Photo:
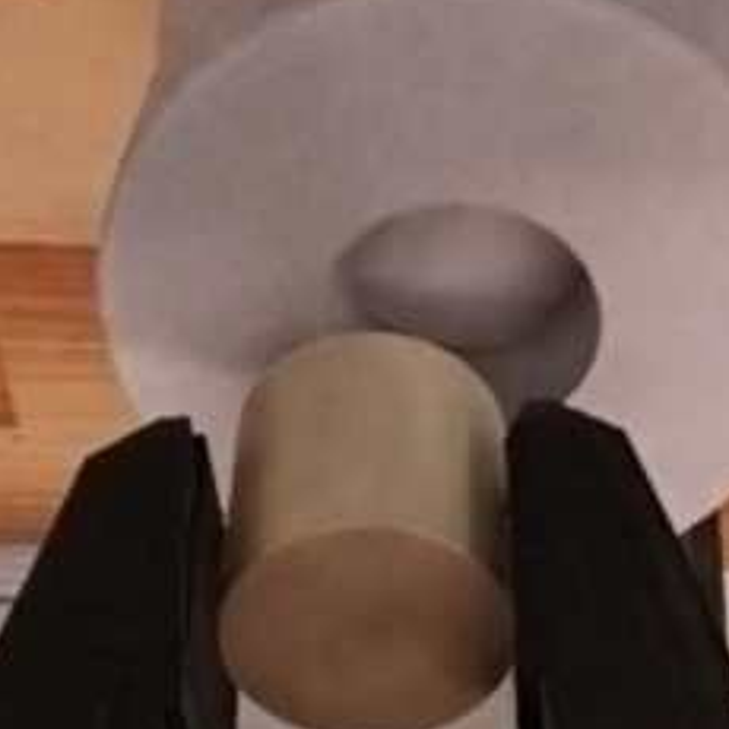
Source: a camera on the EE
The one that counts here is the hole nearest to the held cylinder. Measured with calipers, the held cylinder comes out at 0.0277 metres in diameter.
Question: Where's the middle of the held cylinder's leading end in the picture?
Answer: [371, 440]
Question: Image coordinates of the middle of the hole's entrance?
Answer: [458, 326]
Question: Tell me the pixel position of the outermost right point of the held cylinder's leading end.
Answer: [504, 448]
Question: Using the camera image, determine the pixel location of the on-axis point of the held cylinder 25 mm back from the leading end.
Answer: [368, 606]
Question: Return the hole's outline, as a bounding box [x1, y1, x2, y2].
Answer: [315, 201, 600, 438]
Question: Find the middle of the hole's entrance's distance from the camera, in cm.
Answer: 19.0 cm
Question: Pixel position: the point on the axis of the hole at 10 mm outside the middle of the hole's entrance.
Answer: [454, 382]
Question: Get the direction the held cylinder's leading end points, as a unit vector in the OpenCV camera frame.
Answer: [0.00, -0.67, 0.74]
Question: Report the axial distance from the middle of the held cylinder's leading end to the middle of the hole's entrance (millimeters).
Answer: 11.6 mm
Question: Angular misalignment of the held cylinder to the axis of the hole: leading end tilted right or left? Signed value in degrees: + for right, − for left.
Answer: -4
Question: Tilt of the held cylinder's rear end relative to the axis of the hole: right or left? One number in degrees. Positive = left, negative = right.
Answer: -4
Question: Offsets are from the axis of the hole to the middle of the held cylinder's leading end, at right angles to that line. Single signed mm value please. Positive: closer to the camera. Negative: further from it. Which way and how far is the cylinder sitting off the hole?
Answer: -7.2
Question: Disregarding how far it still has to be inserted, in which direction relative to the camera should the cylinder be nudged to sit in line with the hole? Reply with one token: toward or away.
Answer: toward
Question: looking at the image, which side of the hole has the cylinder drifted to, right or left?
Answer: left
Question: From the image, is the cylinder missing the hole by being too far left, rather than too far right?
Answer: Yes
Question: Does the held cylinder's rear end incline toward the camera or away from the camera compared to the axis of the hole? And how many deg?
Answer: Toward, 1 deg
